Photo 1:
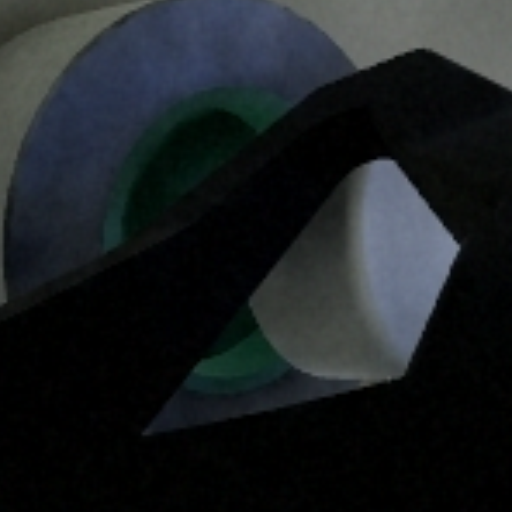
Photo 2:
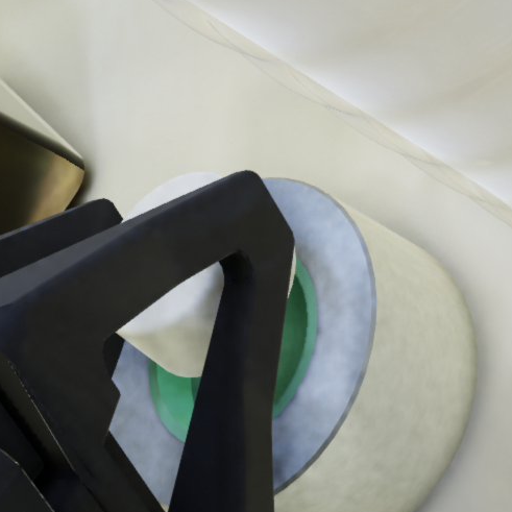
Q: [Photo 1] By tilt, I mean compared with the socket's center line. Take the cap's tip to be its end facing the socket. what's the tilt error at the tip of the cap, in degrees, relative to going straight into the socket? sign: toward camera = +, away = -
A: +6°
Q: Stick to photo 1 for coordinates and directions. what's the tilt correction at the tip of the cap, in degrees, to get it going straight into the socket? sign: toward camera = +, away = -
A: -6°
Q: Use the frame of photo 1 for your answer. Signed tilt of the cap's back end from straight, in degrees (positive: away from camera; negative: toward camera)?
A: +6°
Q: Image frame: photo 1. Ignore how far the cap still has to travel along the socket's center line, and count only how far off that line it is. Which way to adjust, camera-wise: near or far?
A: Near.
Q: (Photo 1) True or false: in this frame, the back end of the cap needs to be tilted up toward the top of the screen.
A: False
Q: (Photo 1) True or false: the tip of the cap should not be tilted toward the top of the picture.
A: False
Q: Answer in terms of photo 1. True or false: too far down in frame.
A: False
